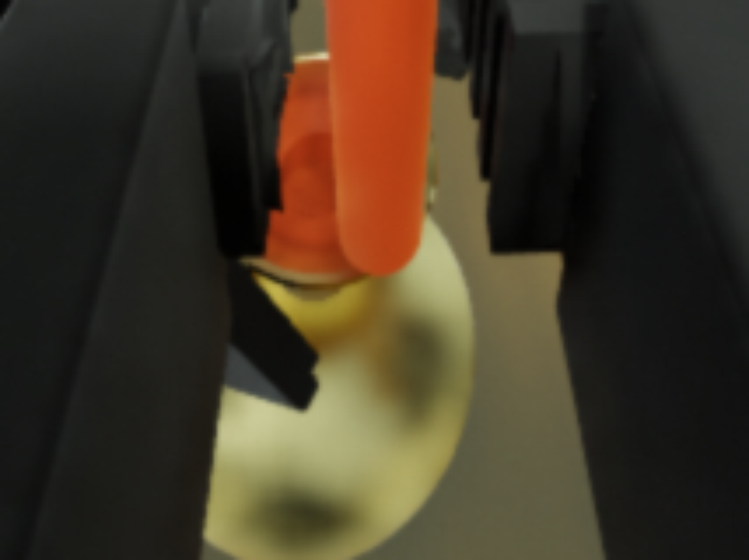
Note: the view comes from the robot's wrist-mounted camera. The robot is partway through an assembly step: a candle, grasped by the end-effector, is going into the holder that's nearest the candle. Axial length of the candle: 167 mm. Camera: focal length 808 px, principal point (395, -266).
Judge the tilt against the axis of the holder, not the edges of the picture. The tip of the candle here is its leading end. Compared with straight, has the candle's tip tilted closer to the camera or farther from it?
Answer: Farther from the camera.

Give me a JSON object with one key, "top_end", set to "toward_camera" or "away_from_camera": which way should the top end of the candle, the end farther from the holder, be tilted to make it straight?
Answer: {"top_end": "away_from_camera"}

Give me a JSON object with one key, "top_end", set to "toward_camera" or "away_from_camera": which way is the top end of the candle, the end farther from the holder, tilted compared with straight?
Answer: {"top_end": "toward_camera"}

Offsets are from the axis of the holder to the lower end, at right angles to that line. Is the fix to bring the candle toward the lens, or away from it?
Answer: Away from the lens, 10 mm.

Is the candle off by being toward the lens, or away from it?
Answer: Toward the lens, 10 mm.

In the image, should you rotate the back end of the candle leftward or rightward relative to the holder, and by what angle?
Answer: Rightward, 4°

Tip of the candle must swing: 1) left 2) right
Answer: 1

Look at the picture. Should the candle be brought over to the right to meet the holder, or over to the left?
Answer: left

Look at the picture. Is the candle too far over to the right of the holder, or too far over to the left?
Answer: right
